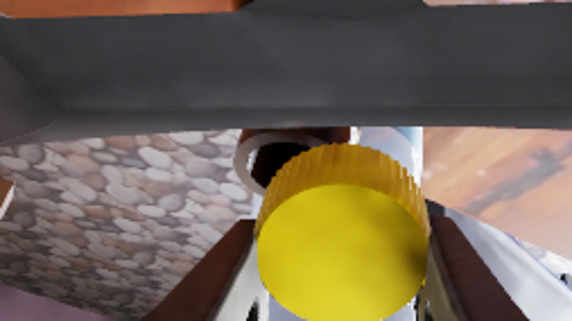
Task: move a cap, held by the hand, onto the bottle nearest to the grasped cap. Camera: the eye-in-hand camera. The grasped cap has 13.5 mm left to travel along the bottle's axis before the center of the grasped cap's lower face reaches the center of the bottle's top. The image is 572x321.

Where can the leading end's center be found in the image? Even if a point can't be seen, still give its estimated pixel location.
(343, 218)
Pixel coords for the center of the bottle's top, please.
(291, 171)
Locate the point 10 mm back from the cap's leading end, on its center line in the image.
(341, 247)
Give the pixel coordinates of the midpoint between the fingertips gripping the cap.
(342, 239)
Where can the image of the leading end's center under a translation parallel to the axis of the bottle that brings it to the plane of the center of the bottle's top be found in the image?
(349, 163)
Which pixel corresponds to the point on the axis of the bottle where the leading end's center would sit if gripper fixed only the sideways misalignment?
(281, 224)
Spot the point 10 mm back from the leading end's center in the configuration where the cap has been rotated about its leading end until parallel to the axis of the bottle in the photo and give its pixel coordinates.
(337, 264)
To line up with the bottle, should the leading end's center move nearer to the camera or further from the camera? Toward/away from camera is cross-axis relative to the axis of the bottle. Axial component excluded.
Further
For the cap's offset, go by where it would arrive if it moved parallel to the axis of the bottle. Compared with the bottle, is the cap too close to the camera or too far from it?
Too close
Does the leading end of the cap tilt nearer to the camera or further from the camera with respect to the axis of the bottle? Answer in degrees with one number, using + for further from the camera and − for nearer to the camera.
26
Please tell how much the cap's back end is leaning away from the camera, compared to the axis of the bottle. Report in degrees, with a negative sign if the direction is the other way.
-26
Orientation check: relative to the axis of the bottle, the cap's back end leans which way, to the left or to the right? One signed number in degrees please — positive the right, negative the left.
1
